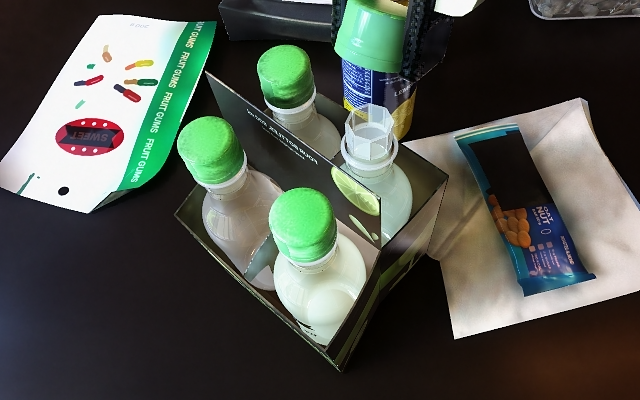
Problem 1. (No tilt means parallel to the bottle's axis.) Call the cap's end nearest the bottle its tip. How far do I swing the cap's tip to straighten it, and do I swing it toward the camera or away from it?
28°, away from the camera

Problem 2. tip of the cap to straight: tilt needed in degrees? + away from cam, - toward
+28°

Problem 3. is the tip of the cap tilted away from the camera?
no

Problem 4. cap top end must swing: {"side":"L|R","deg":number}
{"side":"L","deg":17}

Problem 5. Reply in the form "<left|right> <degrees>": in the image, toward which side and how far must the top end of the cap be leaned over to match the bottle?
left 17

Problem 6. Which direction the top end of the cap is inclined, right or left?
It is inclined to the right.
